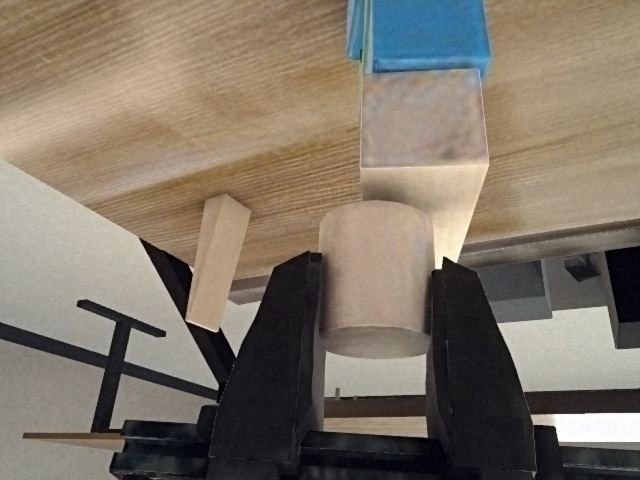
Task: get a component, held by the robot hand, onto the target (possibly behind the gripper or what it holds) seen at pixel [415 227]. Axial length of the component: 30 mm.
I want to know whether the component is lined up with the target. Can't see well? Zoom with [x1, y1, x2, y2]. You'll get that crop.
[120, 0, 510, 390]
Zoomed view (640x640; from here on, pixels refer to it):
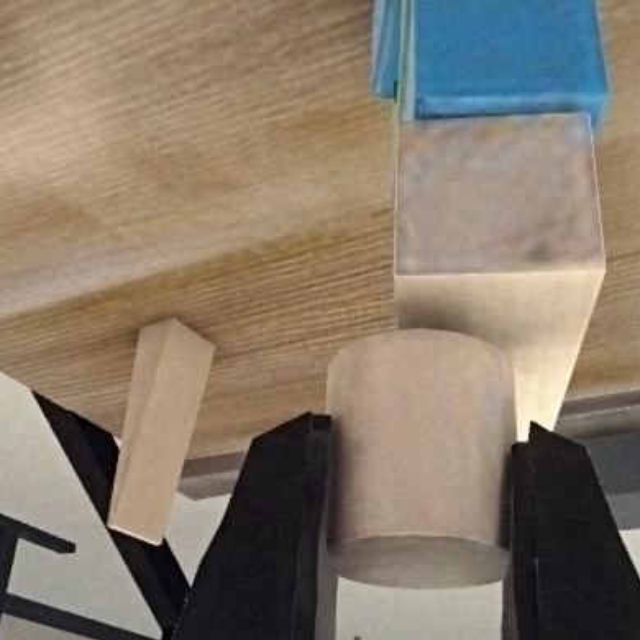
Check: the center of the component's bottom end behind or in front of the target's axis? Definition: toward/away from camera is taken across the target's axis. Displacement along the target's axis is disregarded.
in front
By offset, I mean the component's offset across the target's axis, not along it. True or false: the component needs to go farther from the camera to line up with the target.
True
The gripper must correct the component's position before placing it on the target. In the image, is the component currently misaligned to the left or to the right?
To the left
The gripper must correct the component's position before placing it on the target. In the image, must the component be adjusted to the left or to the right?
To the right
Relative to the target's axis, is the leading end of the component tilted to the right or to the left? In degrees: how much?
0°
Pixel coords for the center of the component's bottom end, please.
(420, 374)
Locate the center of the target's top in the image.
(484, 373)
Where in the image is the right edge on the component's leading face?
(514, 373)
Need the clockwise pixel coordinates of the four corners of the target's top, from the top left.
(391, 273), (608, 272), (550, 444), (401, 442)
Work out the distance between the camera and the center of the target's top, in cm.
14.9 cm
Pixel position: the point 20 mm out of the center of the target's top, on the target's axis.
(487, 484)
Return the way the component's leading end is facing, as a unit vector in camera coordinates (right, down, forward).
[0.05, -0.90, 0.44]
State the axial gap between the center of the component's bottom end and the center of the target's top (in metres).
0.0069
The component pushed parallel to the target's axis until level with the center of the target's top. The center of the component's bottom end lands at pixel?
(420, 335)
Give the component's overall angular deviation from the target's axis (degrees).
0
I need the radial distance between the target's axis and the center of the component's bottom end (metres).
0.0167
